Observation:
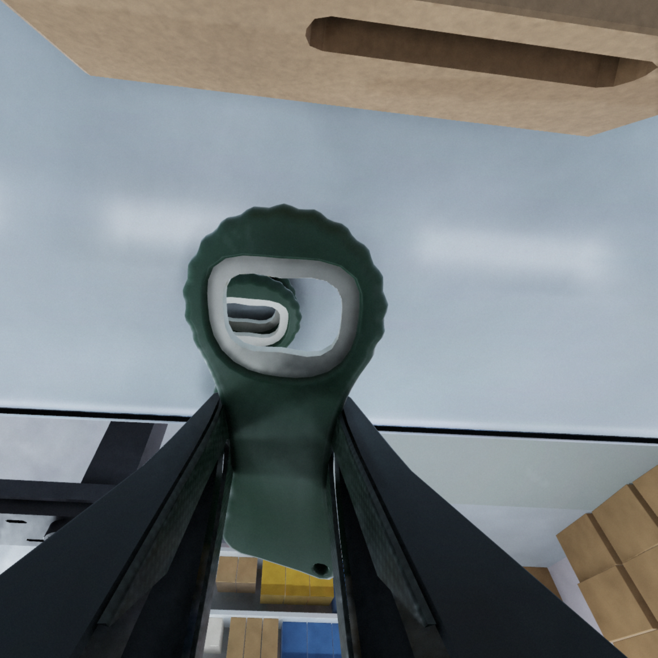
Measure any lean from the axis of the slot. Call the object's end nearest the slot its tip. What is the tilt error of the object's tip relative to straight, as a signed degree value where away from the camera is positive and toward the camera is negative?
-11.4°

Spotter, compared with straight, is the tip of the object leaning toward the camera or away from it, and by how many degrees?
Toward the camera, 11.4°

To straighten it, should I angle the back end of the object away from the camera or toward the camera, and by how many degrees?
Toward the camera, 11.4 degrees

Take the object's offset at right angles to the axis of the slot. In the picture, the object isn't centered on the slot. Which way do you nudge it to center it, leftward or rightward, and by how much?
Rightward, 28.6 mm

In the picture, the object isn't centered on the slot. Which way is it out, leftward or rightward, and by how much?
Leftward, 28.6 mm

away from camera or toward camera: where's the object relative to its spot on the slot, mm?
away from camera, 15.5 mm

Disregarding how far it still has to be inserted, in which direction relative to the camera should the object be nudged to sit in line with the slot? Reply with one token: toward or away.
toward

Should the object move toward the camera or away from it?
toward
